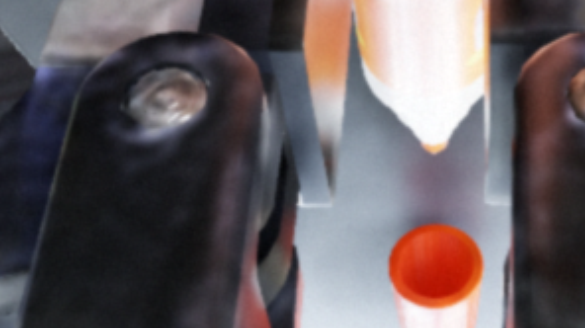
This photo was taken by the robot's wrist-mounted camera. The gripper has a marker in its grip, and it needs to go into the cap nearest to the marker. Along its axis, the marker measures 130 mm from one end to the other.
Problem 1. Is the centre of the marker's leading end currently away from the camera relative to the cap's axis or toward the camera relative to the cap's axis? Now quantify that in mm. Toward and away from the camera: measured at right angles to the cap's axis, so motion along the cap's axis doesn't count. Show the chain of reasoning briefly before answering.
Leading end at (434, 149), cap at (435, 264)
Gap along the axis ≈ 23.1 mm
Pushed straight in, it lands at (437, 237)
Its miss has a component of 26.6 px away from the camera
Scale that way ≈ 5.78 px/mm
Offset = 26.6 / 5.78 = 4.6 mm
Final answer: 4.6 mm away

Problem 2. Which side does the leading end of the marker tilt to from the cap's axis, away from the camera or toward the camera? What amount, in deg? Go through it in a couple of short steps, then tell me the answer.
If it were straight, the marker would be seen about 35° from end-on
It's seen about 25° from end-on
Its tail end leans 35 - 25 = 10° toward the camera, so its leading end points away from the camera
Final answer: 10 degrees away

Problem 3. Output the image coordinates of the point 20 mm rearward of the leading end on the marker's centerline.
(430, 80)

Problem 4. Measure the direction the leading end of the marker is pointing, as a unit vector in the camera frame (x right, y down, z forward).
[0.04, 0.50, 0.87]

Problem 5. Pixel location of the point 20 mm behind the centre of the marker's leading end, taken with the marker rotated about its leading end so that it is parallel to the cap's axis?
(431, 56)

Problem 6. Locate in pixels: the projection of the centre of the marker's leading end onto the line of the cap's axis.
(432, 177)
